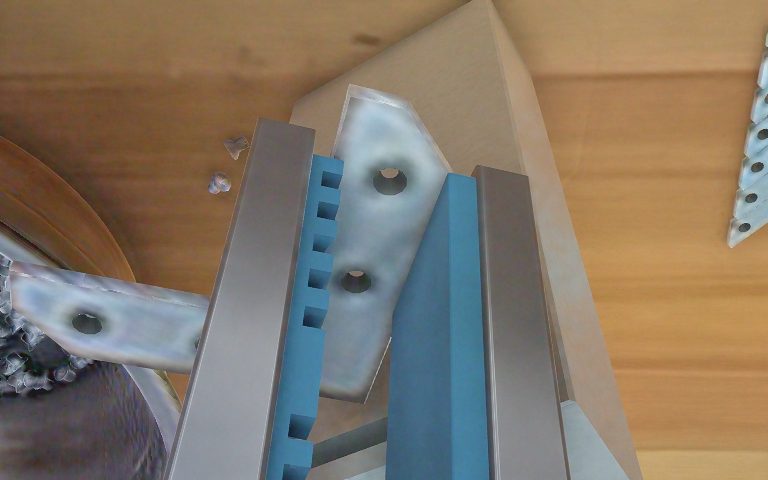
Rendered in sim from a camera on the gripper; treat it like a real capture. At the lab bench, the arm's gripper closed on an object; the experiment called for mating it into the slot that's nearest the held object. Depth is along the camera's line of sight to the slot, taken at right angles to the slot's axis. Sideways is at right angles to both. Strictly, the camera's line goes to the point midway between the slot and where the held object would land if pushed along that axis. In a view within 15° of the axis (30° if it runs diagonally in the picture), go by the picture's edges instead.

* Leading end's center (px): (365, 399)
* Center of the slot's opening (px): (360, 438)
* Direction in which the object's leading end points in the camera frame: [0.50, 0.66, 0.56]
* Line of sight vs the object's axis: 48°
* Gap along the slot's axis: 1.1 mm
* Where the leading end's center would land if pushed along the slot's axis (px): (369, 404)

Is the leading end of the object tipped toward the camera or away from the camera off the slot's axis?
Away

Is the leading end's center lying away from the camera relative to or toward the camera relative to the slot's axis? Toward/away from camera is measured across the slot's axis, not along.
Away

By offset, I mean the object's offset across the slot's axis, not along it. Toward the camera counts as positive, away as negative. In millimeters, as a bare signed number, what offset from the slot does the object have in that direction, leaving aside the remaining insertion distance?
-3.8

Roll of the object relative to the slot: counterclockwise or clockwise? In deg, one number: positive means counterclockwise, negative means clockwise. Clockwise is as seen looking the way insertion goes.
+1
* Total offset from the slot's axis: 5.5 mm
